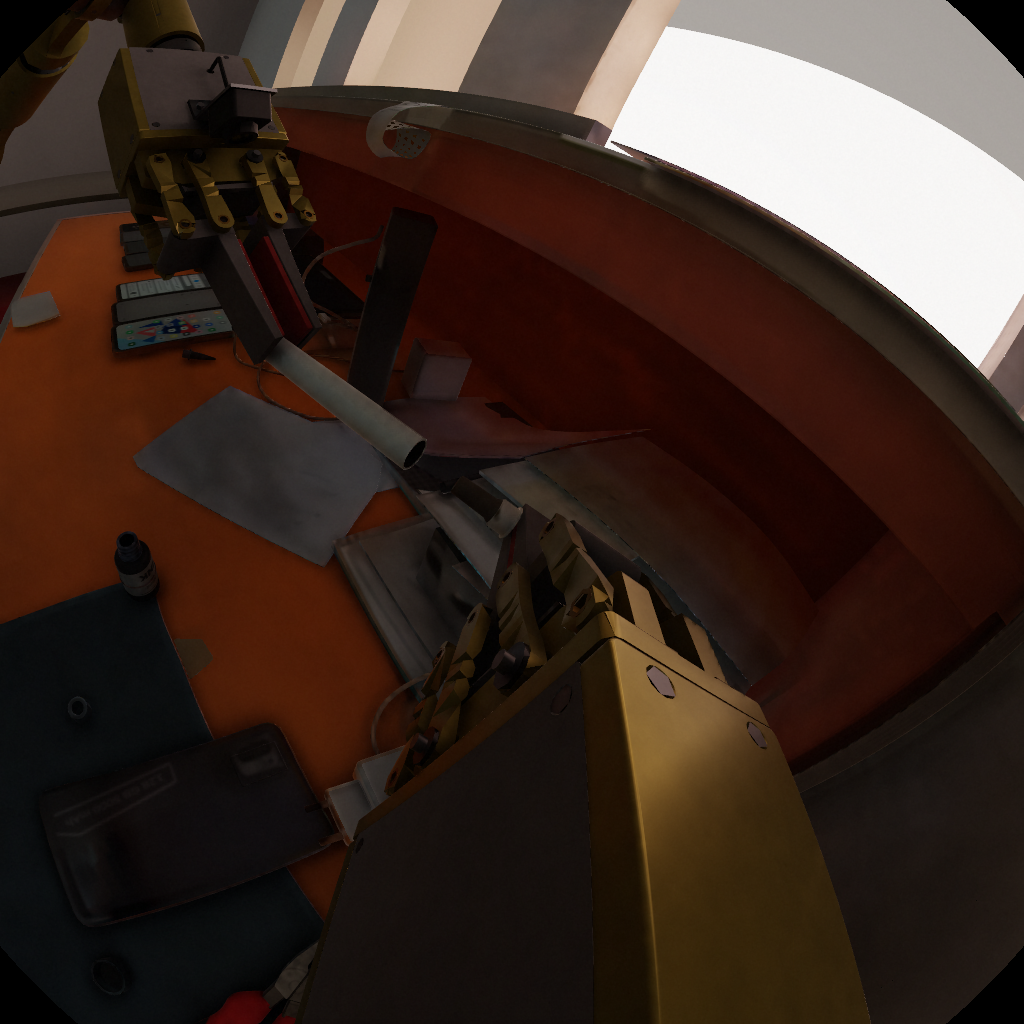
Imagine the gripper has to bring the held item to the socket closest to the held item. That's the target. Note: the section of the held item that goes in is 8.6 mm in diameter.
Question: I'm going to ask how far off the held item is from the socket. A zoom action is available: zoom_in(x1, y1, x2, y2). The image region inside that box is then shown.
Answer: zoom_in(350, 400, 530, 580)
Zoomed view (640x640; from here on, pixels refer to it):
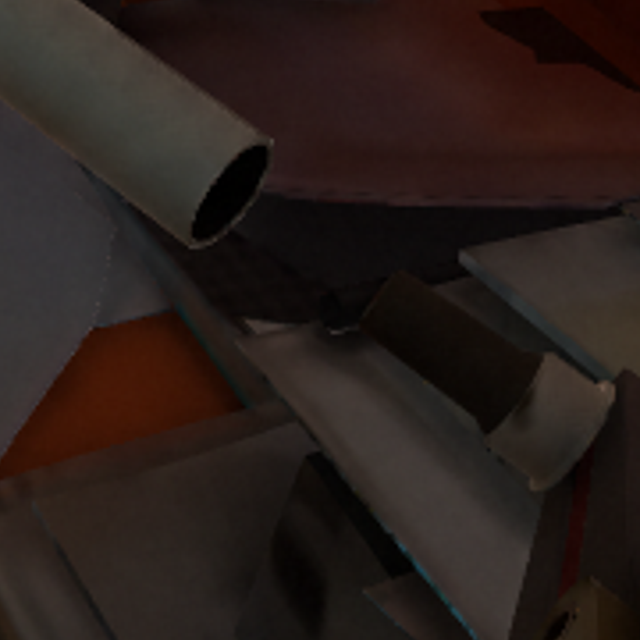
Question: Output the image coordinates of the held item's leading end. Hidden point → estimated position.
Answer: [377, 296]
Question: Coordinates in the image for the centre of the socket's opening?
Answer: [231, 193]
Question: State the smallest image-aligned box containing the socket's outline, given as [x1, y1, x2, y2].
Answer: [192, 144, 269, 242]
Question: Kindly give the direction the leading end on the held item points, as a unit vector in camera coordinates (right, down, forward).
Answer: [-0.79, -0.58, -0.21]
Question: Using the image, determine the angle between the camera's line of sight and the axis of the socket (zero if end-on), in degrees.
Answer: 69.3
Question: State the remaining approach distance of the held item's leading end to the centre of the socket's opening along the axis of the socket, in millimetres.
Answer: 19.7 mm
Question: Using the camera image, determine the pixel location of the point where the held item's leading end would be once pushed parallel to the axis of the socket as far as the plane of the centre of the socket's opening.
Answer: [242, 196]
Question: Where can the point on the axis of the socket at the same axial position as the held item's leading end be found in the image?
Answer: [369, 295]
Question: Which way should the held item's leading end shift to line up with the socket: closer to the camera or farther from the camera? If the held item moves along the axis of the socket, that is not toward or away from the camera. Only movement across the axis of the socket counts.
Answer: closer
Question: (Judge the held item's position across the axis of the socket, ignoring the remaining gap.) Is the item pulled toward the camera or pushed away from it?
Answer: pushed
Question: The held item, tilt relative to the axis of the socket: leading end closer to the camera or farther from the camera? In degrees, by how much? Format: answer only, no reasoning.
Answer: 18.9 deg closer
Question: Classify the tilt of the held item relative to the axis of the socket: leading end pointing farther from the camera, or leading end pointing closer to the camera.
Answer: closer
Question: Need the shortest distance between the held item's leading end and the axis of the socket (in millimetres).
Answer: 3.3
